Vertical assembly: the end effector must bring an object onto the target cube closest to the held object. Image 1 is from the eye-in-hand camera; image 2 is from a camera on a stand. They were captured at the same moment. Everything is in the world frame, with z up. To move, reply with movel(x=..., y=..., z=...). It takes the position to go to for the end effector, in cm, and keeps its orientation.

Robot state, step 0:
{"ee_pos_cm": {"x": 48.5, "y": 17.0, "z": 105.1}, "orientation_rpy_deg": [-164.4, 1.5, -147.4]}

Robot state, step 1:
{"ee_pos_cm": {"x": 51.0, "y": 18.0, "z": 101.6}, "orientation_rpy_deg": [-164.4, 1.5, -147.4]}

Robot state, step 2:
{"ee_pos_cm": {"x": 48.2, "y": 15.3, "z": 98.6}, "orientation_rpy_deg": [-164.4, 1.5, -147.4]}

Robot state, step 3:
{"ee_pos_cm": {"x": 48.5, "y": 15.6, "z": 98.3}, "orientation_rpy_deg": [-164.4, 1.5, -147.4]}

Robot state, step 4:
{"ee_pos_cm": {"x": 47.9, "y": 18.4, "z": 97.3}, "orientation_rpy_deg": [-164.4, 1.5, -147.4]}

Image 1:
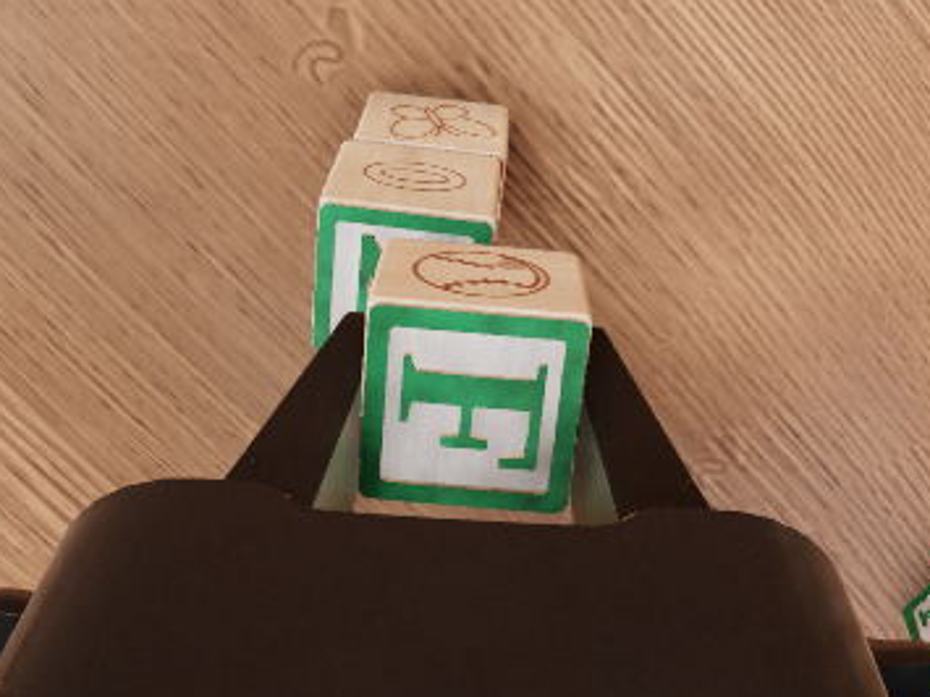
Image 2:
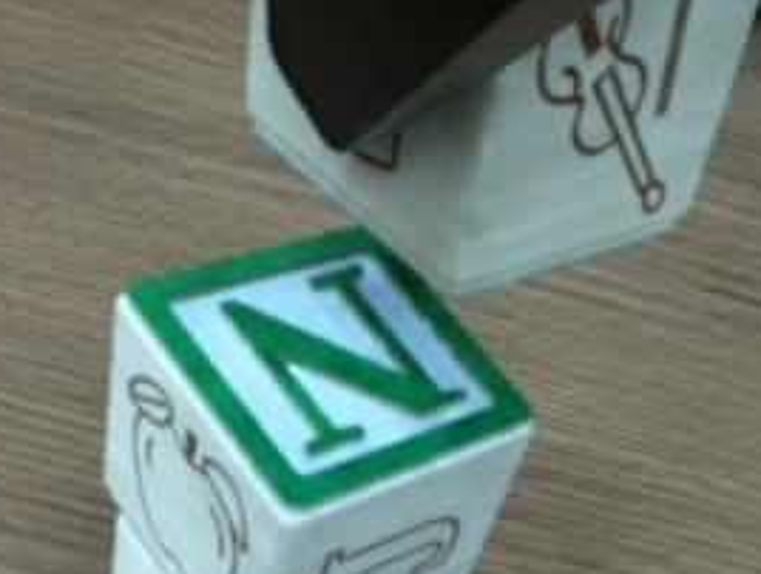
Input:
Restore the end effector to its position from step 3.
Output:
movel(x=48.5, y=15.6, z=98.3)
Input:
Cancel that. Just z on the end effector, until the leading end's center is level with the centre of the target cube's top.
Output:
movel(x=47.9, y=18.4, z=95.8)
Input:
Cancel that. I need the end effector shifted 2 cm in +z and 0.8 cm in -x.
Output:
movel(x=47.1, y=18.4, z=99.3)
